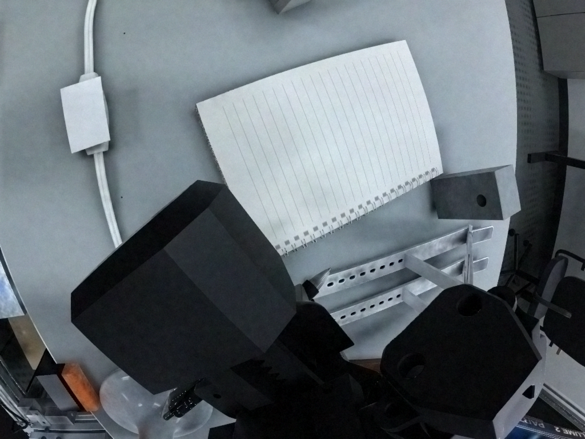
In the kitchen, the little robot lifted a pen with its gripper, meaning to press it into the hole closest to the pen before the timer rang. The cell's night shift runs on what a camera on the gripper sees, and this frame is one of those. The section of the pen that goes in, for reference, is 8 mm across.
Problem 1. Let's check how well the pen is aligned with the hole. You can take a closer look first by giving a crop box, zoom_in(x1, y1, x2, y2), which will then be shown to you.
zoom_in(290, 80, 560, 350)
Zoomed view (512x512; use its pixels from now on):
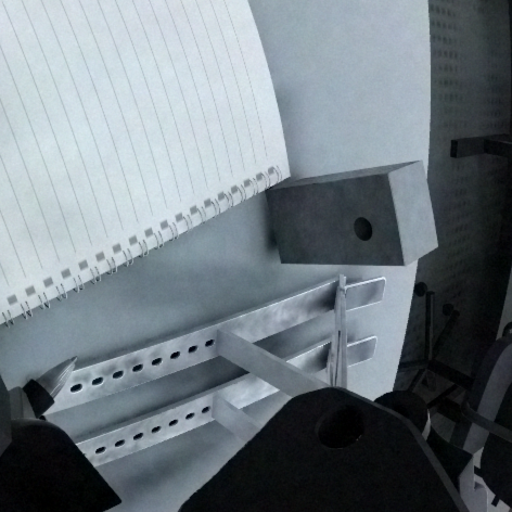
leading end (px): [77, 356]
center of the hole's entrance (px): [363, 229]
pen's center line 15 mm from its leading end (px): [46, 387]
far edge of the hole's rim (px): [355, 232]
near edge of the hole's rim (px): [371, 225]

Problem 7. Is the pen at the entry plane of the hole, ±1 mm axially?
no
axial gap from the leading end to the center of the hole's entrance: 154.0 mm
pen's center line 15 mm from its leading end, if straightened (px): [36, 371]
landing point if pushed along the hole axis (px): [364, 234]

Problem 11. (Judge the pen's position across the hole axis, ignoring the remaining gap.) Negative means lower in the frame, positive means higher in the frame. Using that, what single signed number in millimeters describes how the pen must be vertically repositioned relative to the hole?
+2.5 mm

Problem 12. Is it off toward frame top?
No

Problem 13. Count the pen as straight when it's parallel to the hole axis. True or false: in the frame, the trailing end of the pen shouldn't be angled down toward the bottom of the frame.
True

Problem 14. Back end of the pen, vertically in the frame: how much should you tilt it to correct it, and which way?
24°, up
